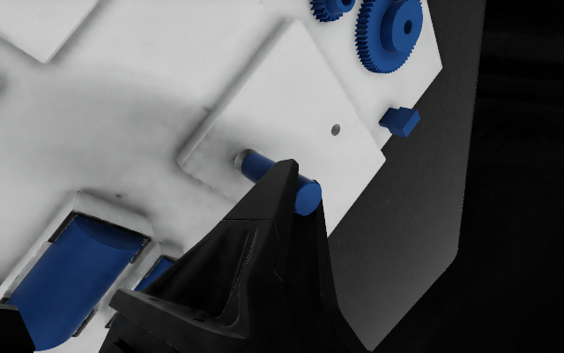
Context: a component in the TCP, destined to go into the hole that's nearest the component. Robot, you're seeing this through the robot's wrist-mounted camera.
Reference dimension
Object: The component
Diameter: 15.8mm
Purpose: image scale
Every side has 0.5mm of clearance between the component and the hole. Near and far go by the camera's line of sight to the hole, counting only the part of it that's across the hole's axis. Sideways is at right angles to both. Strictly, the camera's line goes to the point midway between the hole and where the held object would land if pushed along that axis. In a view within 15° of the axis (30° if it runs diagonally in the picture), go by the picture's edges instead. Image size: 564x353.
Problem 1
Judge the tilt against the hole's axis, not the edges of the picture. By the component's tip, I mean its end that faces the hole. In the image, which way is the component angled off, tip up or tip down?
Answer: Tip down
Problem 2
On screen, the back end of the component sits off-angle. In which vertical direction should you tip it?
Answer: Down
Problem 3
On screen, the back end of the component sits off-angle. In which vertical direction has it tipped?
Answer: Up
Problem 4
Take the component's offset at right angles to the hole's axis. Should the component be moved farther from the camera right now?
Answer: Yes
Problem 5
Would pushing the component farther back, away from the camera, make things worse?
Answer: No
